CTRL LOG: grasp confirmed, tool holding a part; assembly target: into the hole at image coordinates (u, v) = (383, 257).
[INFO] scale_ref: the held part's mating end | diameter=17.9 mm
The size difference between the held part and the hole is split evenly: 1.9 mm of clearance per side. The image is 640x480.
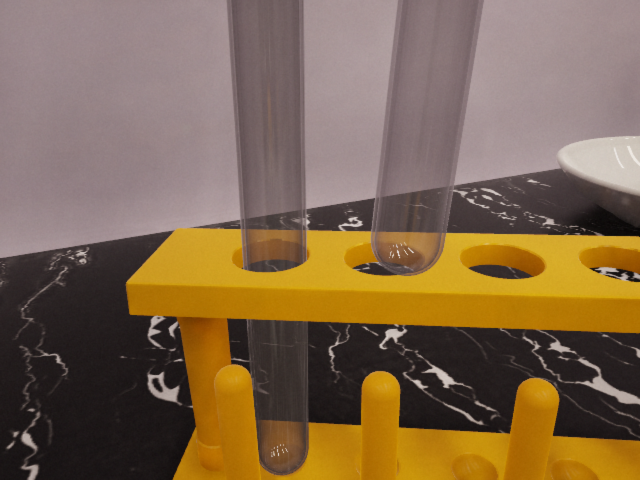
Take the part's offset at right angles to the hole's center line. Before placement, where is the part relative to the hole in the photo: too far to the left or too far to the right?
It's too far to the right.
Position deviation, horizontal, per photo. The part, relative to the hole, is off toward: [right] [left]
Right
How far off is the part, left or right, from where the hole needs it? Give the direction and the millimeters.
5 mm right
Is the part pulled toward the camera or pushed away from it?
pulled
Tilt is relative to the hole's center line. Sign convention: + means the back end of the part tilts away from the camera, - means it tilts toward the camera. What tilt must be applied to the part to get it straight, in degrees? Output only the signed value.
-5
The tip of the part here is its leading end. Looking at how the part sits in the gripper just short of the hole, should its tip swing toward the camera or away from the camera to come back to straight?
Its tip should swing 5° away from the camera.
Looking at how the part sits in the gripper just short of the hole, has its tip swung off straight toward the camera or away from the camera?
Its tip has swung 5° toward the camera.
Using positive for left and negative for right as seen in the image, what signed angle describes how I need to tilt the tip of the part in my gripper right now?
-5°
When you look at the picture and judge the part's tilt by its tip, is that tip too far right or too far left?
The tip is too far left.
